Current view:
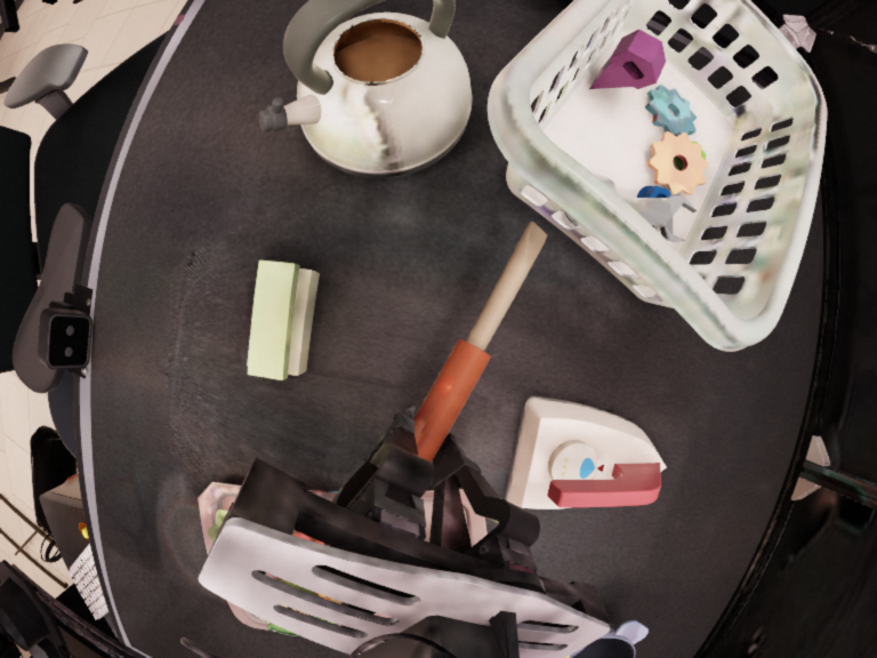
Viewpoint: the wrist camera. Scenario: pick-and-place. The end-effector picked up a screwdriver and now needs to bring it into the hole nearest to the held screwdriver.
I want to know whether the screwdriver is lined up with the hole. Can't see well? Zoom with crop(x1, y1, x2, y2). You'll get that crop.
crop(380, 0, 700, 320)
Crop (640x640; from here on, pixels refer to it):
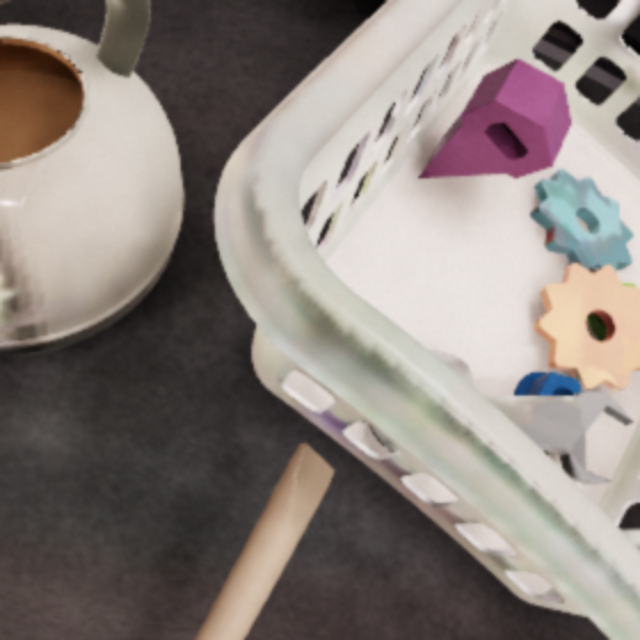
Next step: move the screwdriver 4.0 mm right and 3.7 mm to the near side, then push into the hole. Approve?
Not yet. Tilt the screwdriver's rear end 2.1 degrees left and 4.9 degrees to the far side, pivoting on its leading end. Roll it 4.7 degrees counterclockwise, as seen from its rear end. Then make that move, and slide it straight in.
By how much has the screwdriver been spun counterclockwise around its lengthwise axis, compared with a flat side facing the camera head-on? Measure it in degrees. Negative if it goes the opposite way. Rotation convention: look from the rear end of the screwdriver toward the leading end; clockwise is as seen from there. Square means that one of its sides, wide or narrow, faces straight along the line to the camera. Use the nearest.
-33.3
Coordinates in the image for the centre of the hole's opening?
(506,141)
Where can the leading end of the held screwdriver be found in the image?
(318,456)
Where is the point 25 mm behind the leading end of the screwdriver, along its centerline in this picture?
(280,528)
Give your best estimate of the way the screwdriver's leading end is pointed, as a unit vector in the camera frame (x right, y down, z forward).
[0.49, -0.87, 0.08]
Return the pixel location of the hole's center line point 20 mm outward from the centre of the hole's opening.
(489,172)
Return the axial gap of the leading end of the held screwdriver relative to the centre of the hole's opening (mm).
148.6 mm
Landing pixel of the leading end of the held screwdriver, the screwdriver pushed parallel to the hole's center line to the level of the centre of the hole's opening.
(493,141)
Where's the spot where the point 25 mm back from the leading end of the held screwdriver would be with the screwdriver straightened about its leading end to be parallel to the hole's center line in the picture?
(276,528)
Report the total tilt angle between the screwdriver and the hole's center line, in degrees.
5.3 degrees
